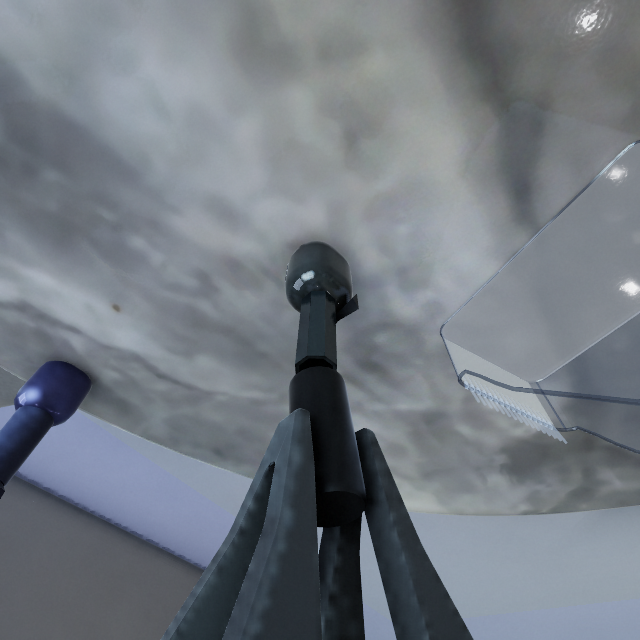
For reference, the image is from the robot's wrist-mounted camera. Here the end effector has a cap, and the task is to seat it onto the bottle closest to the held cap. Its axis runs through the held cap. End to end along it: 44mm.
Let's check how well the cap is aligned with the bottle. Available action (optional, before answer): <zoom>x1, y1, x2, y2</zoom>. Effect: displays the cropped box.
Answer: <zoom>170, 300, 430, 560</zoom>
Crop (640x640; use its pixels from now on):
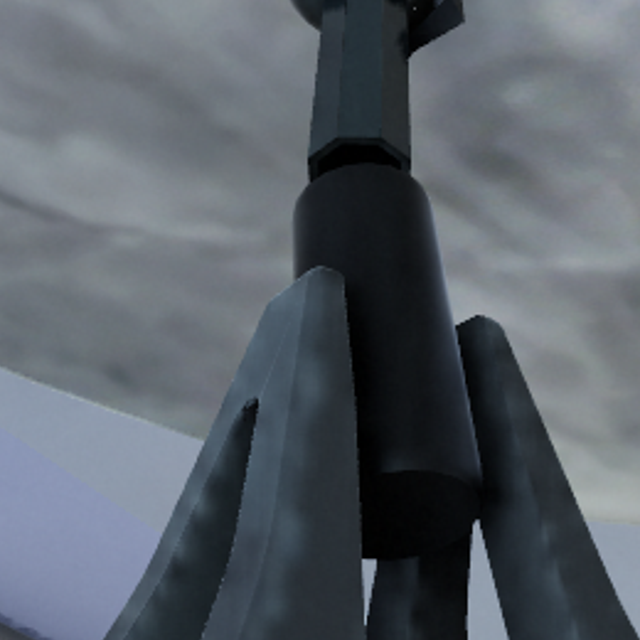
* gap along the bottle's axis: 4.0 mm
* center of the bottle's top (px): (359, 174)
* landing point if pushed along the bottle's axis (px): (362, 195)
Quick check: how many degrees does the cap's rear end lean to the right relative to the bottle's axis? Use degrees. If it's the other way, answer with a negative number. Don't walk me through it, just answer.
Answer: 6
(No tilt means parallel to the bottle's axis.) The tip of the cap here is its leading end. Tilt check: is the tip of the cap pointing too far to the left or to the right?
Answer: left
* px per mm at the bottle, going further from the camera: 4.8
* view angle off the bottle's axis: 46 degrees
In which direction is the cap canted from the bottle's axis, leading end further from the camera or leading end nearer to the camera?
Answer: further
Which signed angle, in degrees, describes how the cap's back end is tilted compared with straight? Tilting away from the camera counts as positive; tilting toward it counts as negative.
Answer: -4°
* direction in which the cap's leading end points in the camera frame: [-0.10, -0.55, 0.83]
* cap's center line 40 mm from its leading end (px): (394, 480)
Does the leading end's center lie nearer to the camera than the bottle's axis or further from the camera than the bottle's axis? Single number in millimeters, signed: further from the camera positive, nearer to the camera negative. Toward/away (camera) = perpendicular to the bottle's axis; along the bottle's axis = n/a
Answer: 4.5
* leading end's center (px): (361, 216)
